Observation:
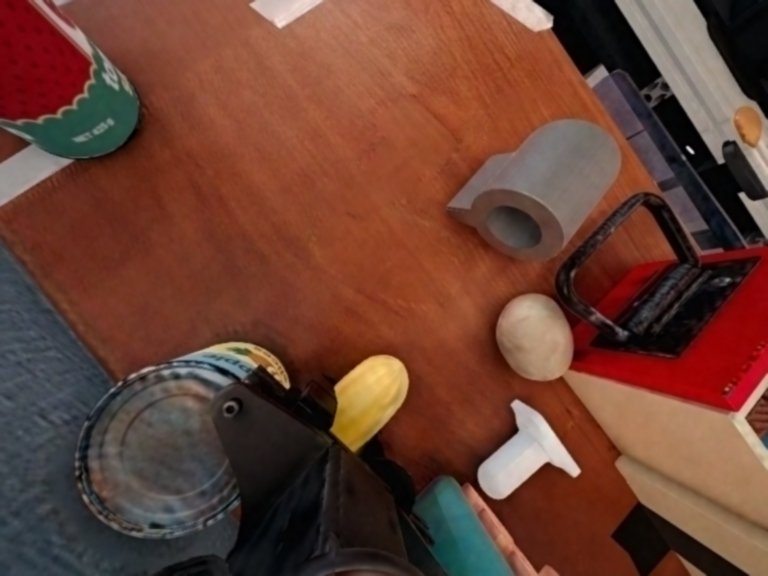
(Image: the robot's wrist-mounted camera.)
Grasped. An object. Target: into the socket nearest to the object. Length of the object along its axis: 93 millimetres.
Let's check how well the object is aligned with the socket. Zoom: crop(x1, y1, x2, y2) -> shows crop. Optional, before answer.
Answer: crop(230, 130, 670, 570)
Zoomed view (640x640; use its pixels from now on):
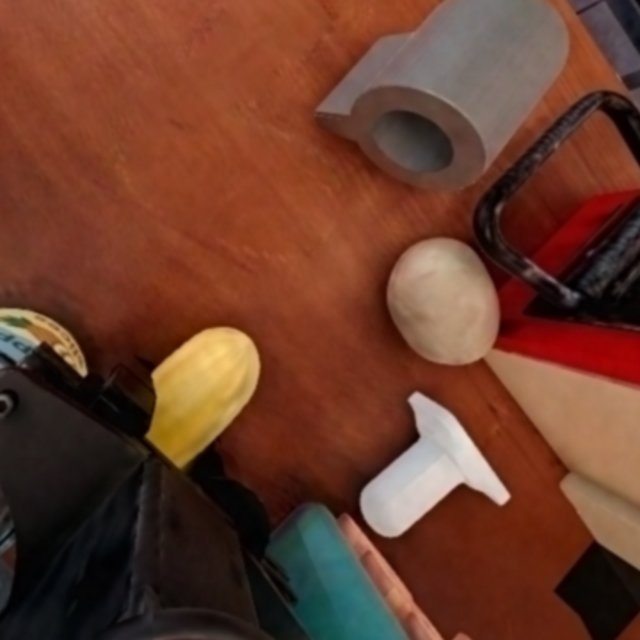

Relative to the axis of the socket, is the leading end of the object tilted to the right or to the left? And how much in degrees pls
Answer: right, 7°

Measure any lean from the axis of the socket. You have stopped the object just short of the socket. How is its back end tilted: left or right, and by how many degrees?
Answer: Left, 7°

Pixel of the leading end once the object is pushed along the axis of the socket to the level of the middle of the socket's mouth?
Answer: (413, 139)

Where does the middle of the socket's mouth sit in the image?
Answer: (410, 143)

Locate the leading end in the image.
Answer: (248, 340)

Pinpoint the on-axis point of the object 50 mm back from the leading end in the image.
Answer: (155, 428)

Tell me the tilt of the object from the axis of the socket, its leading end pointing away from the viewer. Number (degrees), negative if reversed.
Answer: -21

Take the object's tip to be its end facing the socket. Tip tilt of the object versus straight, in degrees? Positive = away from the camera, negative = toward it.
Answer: -21°

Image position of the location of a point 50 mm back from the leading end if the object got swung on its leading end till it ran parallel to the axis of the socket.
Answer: (146, 465)

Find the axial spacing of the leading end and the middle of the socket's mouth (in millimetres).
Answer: 96.9 mm

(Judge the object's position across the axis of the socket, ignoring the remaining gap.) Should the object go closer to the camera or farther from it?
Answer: Farther

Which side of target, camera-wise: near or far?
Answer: Near.

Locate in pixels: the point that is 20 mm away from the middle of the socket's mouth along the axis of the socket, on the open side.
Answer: (379, 180)

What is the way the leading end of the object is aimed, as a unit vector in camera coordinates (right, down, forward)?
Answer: [0.67, -0.71, -0.22]
